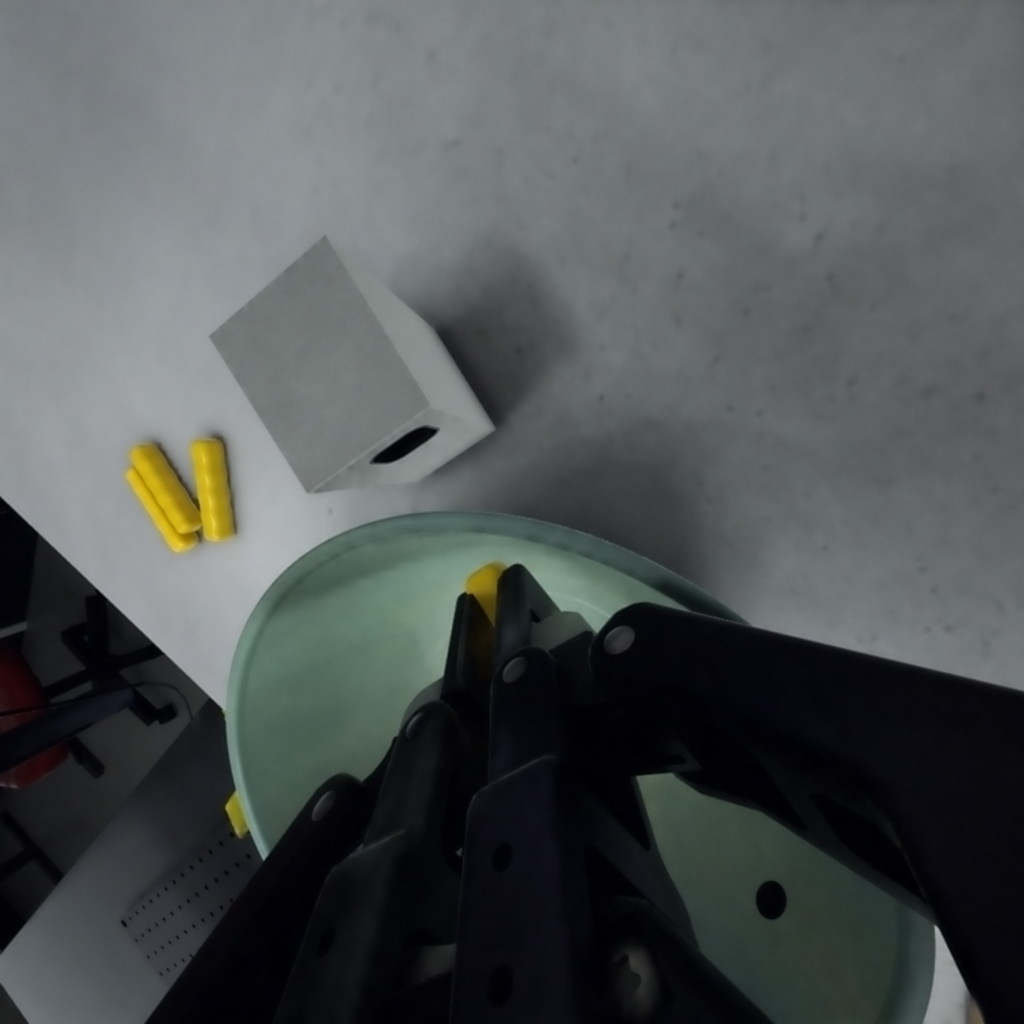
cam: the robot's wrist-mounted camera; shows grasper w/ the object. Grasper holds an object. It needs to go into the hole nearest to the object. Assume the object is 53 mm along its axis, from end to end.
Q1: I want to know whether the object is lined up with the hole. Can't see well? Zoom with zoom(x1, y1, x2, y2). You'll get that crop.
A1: zoom(280, 370, 540, 630)
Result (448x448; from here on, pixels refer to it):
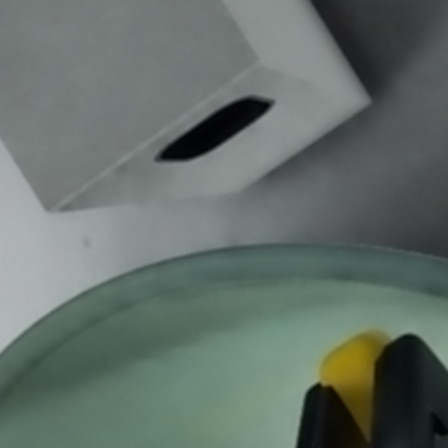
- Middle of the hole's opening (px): [217, 130]
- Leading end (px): [345, 342]
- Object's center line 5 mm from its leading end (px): [363, 369]
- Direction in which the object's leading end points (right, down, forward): [-0.56, -0.82, 0.11]
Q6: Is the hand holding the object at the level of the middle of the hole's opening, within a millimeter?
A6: No
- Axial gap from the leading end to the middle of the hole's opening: 39.1 mm
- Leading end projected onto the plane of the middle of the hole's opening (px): [212, 129]
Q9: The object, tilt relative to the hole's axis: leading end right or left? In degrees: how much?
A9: Left, 1°
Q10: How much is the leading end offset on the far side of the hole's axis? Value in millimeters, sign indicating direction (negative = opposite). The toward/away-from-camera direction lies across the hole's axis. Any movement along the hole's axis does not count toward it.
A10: -2.3
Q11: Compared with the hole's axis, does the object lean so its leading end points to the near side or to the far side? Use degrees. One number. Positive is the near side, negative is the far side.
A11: -7
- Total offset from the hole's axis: 2.3 mm
